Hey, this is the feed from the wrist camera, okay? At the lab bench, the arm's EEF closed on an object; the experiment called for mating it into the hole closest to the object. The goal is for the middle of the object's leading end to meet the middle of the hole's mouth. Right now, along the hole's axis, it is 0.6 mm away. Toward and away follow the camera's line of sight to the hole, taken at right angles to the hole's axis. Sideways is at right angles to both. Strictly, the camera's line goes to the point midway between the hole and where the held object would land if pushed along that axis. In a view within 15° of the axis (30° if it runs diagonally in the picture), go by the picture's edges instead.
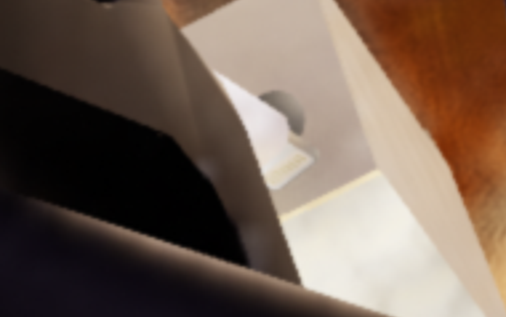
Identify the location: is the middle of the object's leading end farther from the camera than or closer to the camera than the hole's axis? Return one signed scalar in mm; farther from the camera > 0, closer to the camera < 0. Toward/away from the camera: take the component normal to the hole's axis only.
-9
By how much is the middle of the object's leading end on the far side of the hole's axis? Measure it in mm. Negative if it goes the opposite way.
-9
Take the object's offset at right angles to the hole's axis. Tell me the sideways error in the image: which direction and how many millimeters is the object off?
Right, 2 mm
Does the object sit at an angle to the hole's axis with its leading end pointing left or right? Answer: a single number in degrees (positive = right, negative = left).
15
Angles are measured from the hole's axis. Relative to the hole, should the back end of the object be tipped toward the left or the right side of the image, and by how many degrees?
Toward the right side, 15 degrees
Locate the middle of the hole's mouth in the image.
[250, 135]
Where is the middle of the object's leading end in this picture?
[298, 172]
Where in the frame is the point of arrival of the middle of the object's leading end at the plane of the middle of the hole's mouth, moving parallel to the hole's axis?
[300, 175]
